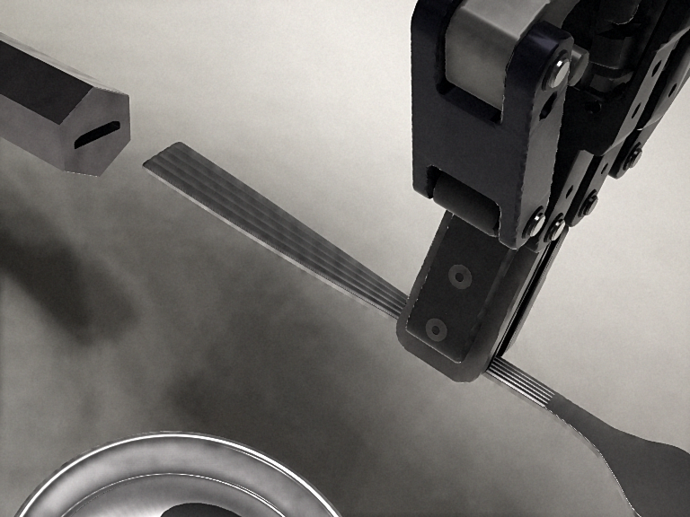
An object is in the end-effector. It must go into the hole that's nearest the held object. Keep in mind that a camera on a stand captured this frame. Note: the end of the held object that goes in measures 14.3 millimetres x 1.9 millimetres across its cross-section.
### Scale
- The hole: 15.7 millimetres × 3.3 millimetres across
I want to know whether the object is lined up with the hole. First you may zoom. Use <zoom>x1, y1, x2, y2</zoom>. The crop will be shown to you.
<zoom>20, 0, 310, 290</zoom>
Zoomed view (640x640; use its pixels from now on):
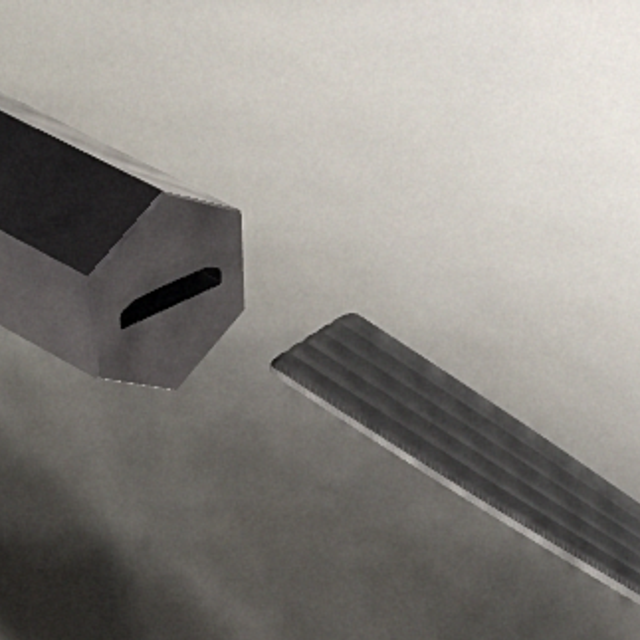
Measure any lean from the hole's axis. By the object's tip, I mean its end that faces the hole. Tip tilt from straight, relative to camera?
10° toward the camera.
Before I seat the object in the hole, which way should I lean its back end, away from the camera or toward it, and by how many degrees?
Toward the camera, by 10 degrees.
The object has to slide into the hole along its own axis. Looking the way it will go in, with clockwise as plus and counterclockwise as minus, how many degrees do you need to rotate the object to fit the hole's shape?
+3°
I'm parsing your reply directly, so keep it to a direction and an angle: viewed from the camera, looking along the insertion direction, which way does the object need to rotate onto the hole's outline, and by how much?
clockwise 3°
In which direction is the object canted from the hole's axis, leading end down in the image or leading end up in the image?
up
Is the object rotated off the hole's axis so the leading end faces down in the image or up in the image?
up
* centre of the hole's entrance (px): (171, 294)
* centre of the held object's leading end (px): (308, 337)
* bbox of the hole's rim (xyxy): [120, 267, 221, 327]
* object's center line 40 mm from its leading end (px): (583, 518)
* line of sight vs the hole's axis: 49°
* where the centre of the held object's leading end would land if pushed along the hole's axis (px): (180, 271)
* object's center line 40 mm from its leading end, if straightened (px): (573, 474)
